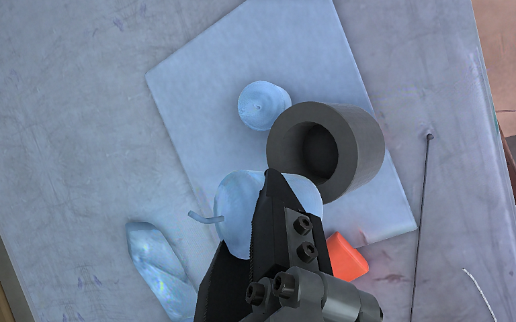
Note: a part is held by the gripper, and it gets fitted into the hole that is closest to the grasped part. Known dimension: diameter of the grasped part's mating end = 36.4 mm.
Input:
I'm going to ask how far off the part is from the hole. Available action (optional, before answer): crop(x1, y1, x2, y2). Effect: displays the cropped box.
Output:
crop(120, 50, 390, 320)
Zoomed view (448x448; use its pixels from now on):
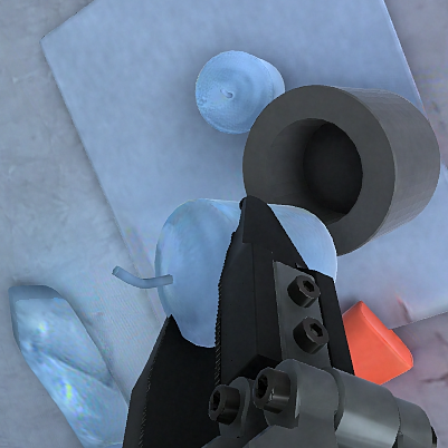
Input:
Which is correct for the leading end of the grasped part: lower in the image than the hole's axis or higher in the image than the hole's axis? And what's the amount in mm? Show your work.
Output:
Leading end at (294, 259), hole at (311, 172)
Gap along the axis ≈ 23.9 mm
Pushed straight in, it lands at (329, 243)
Its miss has a component of 73.2 px down in the image
Scale that way ≈ 2.85 px/mm
Offset = 73.2 / 2.85 = 25.7 mm
Answer: 25.7 mm lower
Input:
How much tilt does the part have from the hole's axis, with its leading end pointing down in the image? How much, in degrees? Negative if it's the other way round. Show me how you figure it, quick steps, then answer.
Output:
Leading end at (294, 259)
50 mm back along its center line: (166, 275)
If it were straight, that would be at (186, 307)
The difference has a component of 35.1 px up in the image
At about 4.2 px/mm, that's 35.1 / 4.2 = 8.4 mm
Its rear end leans asin(8.4 / 50) = 10° that way, so its leading end points down in the image
Answer: 10
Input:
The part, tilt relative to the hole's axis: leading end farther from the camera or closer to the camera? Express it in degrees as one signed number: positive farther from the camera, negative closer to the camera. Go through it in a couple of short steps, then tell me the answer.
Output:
If it were straight, the part would be seen about 34° from end-on
It's seen about 39° from end-on
Its rear end leans 39 - 34 = 5° farther from the camera, so its leading end points closer to the camera
Answer: -5
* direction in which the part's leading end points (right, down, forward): [0.72, 0.02, 0.70]
